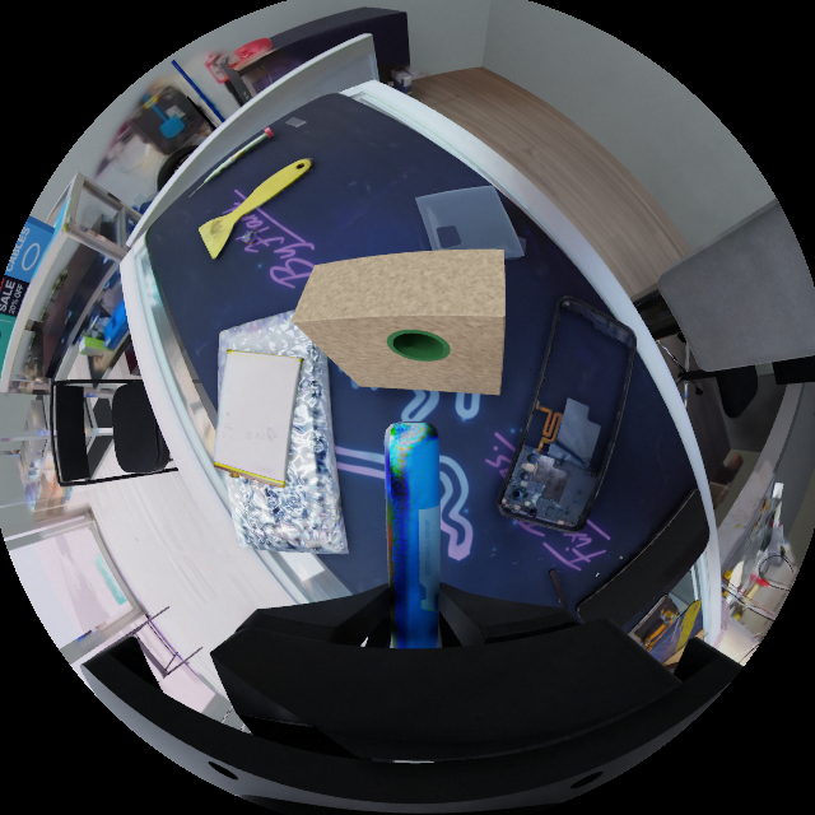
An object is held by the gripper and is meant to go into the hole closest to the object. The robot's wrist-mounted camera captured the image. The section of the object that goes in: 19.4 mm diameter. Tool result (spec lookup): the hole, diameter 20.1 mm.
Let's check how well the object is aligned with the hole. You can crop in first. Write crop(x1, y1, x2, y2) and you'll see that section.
crop(200, 270, 560, 630)
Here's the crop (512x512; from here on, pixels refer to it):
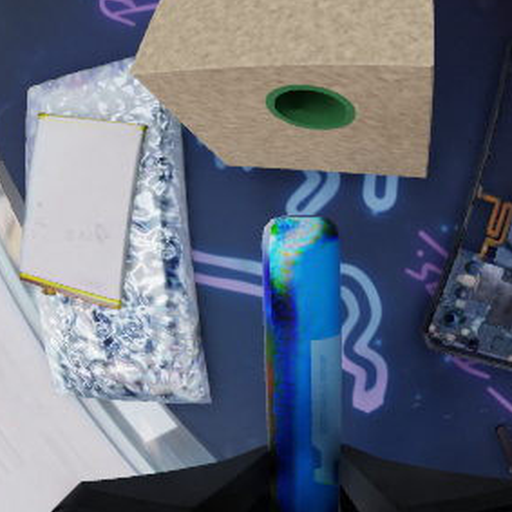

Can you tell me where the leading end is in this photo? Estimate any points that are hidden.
(300, 215)

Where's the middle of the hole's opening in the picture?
(310, 109)

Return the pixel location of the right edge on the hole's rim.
(346, 115)

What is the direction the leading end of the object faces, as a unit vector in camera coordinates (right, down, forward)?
[-0.01, -1.00, 0.09]

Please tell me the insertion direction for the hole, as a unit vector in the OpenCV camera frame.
[0.16, -0.95, 0.28]

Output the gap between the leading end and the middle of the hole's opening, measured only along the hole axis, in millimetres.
30

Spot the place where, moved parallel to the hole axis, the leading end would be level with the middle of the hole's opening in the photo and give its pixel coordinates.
(318, 110)

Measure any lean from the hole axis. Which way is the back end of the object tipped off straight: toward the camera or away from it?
The back end is tipped away from the camera.

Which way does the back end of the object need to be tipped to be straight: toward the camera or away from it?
The back end needs to be tipped toward the camera.

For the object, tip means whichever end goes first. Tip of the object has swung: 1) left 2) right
1

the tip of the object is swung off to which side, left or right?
left

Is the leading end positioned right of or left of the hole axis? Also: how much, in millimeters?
2 mm right

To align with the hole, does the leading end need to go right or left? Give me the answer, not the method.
left
